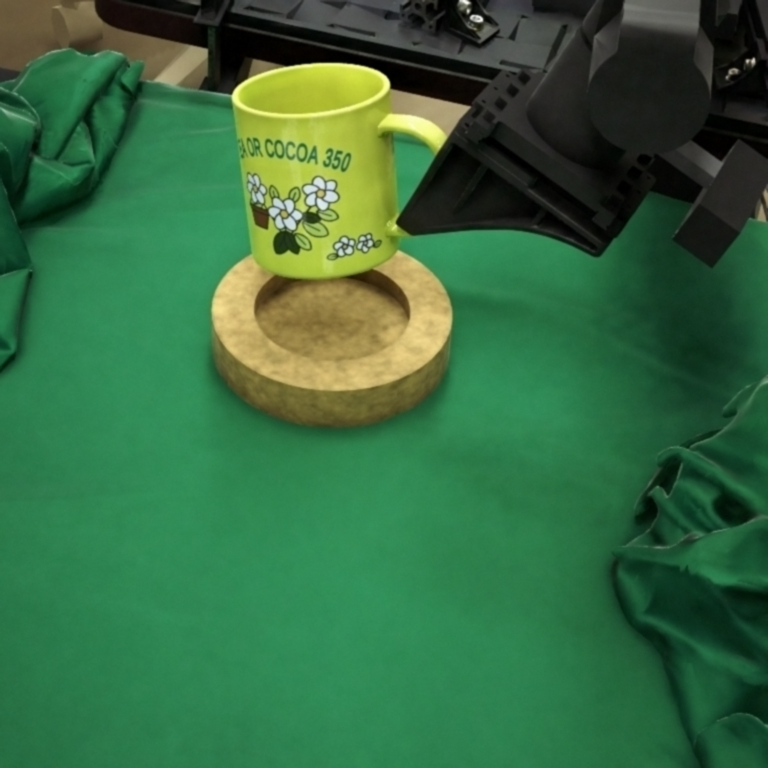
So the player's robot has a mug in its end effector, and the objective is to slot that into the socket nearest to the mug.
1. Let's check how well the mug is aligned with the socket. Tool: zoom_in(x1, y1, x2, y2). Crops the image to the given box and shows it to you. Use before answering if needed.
zoom_in(90, 0, 560, 470)
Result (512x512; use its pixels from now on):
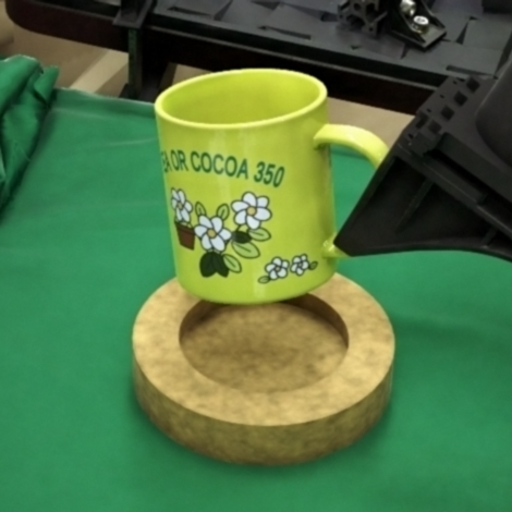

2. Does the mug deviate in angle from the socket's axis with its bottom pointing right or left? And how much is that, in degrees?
6.8° right

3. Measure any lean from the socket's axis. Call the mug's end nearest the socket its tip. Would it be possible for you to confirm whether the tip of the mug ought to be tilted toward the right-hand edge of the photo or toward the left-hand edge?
It ought to be tilted toward the left-hand edge.

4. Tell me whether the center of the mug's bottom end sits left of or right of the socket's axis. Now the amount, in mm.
4 mm left

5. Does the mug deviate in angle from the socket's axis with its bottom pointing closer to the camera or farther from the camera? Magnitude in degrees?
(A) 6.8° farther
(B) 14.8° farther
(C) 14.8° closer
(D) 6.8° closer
C
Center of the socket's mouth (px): [263, 336]
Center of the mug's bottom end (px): [257, 272]
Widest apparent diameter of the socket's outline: 170 px
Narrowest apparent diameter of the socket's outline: 109 px
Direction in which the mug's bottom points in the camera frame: [0.08, 0.89, 0.46]
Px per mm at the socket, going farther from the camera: 1.2
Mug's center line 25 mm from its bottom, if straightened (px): [259, 234]
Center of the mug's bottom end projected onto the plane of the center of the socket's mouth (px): [255, 335]
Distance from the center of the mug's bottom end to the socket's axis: 4 mm
